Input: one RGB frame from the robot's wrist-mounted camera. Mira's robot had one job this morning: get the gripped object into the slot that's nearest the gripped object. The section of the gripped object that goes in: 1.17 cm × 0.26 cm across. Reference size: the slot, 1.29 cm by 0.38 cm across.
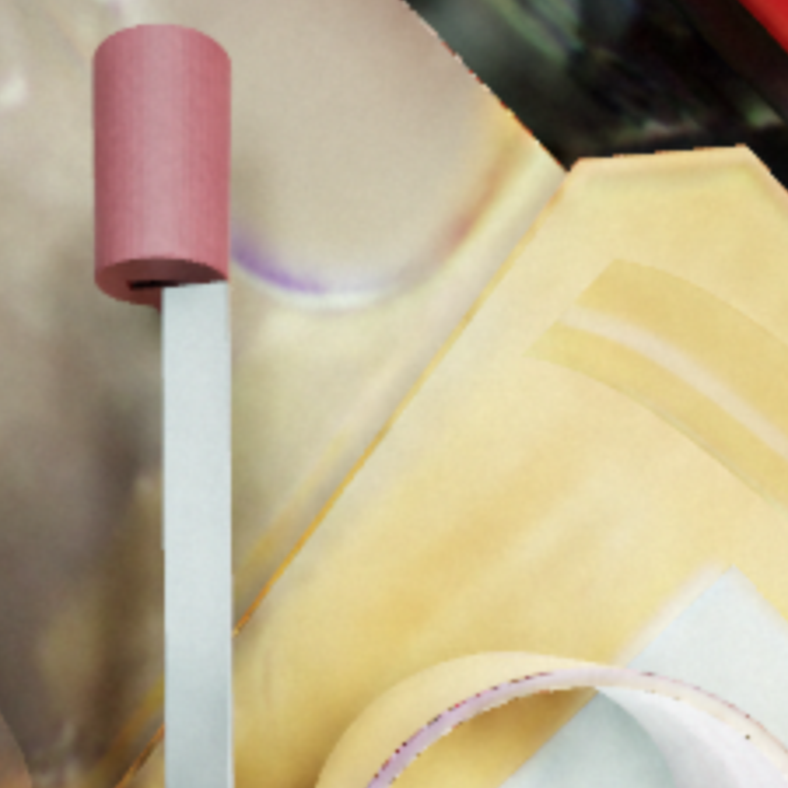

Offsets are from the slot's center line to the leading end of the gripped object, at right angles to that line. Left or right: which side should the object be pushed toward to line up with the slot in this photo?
left
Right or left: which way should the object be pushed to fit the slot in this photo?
It should be pushed to the left.
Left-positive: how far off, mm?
-6 mm
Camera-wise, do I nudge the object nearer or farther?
farther
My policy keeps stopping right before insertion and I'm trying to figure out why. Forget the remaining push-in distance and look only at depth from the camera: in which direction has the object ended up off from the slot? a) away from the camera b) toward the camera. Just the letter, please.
b
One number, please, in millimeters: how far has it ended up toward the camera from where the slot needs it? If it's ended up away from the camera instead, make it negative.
+5 mm
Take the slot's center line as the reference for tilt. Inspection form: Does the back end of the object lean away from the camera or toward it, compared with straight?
The back end leans 10° toward the camera.
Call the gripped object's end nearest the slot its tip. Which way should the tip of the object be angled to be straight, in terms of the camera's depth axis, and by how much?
Toward the camera, 10°
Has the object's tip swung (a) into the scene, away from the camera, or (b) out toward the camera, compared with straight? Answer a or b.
a
